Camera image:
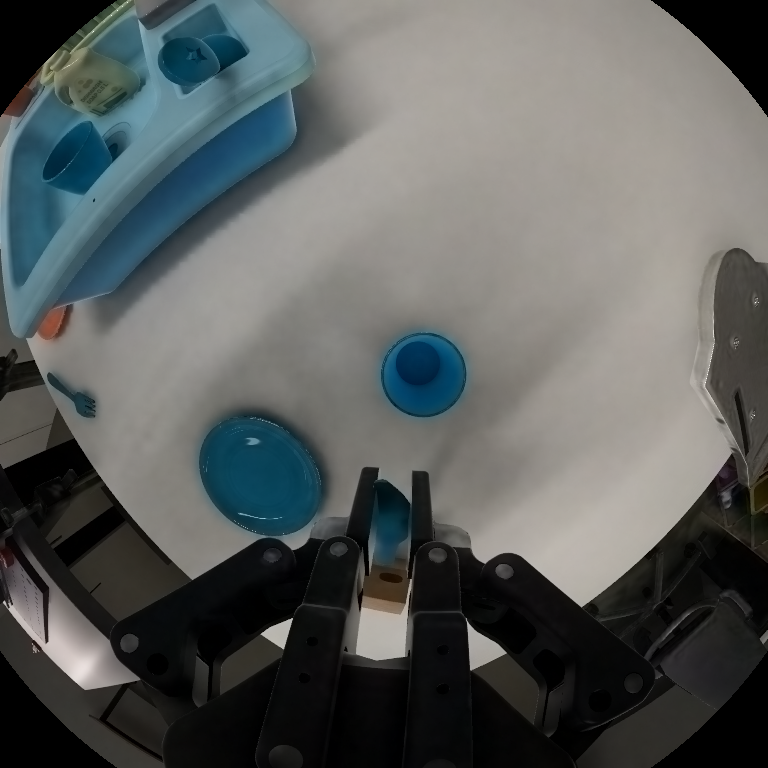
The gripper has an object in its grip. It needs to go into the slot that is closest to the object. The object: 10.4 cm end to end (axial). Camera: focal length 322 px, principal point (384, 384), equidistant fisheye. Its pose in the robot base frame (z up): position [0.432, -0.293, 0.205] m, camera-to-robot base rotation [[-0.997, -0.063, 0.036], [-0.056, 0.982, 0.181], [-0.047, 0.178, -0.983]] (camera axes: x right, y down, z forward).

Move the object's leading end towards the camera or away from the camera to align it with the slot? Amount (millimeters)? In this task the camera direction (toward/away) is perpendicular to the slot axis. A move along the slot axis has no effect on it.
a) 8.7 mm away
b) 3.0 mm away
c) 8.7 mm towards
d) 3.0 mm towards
c
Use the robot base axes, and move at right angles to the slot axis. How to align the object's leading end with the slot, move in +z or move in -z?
+z
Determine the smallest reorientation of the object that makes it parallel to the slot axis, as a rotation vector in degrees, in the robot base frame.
[3, 0, 1]
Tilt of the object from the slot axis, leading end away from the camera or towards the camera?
away
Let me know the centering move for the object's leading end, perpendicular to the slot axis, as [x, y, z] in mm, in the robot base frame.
[-4.8, 4.5, 7.7]
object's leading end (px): (384, 563)
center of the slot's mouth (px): (390, 577)
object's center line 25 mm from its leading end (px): (385, 551)
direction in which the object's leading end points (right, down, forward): [-0.03, 0.73, 0.68]
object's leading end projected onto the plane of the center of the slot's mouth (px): (383, 564)
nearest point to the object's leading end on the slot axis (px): (391, 577)
